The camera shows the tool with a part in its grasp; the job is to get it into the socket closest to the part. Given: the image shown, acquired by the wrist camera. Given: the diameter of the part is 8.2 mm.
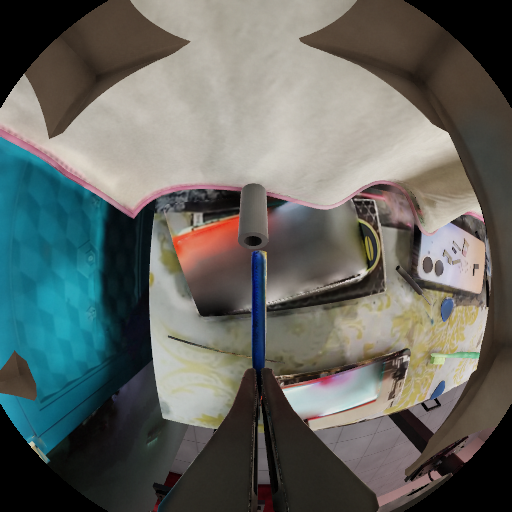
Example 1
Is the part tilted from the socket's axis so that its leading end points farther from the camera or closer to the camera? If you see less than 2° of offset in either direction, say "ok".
Closer

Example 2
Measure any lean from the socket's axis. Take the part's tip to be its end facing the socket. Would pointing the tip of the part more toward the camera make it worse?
Yes

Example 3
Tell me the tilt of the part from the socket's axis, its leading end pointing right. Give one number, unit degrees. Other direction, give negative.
0

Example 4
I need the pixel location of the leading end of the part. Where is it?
(259, 253)

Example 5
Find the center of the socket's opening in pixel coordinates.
(253, 241)

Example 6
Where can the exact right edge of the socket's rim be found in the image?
(261, 241)

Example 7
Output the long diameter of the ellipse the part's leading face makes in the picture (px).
15 px

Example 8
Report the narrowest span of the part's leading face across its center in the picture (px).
5 px

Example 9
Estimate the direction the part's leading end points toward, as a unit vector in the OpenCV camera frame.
[0.01, -0.94, 0.33]

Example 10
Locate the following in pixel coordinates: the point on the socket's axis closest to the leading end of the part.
(252, 253)

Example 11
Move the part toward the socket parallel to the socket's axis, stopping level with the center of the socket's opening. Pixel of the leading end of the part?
(259, 241)

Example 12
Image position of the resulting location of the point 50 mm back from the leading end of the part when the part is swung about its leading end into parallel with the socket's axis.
(259, 349)

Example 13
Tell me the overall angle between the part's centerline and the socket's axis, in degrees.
11°
